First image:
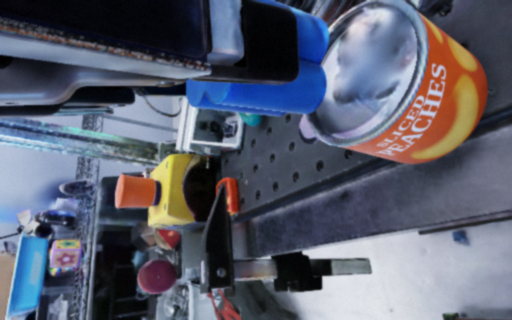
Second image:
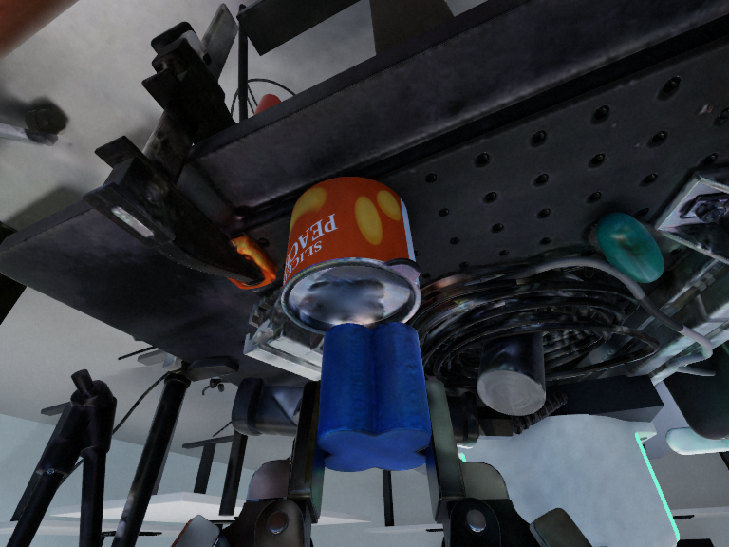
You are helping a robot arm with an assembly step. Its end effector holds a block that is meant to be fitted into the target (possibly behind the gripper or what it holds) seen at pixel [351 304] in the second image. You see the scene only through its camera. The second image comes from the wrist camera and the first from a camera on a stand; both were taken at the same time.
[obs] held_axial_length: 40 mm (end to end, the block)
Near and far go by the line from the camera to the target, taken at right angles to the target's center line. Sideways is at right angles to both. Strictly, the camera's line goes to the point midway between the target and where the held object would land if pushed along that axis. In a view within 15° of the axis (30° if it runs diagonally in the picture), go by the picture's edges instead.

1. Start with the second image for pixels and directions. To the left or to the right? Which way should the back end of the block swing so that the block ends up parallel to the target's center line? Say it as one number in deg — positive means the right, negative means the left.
0.3
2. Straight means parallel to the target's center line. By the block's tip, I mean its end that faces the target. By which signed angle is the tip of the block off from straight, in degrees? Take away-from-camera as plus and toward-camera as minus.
+8.1°
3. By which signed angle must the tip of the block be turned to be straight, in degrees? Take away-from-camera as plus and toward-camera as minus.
-8.1°
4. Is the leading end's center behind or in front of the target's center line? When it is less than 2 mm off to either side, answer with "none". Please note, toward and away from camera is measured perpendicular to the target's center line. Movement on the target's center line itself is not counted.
In front
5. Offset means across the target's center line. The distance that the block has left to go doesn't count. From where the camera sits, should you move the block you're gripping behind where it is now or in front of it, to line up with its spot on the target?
Behind
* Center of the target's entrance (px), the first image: x=352, y=73
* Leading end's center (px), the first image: x=294, y=70
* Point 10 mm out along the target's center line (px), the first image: x=336, y=66
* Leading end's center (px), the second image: x=370, y=350
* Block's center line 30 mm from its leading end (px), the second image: x=373, y=423
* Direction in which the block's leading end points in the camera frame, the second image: [-0.02, -0.69, 0.72]
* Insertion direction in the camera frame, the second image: [-0.03, -0.79, 0.62]
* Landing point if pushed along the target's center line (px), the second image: x=368, y=297
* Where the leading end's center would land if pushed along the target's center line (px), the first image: x=336, y=87
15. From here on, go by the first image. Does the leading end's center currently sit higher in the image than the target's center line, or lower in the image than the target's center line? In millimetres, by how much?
Lower, 8.1 mm
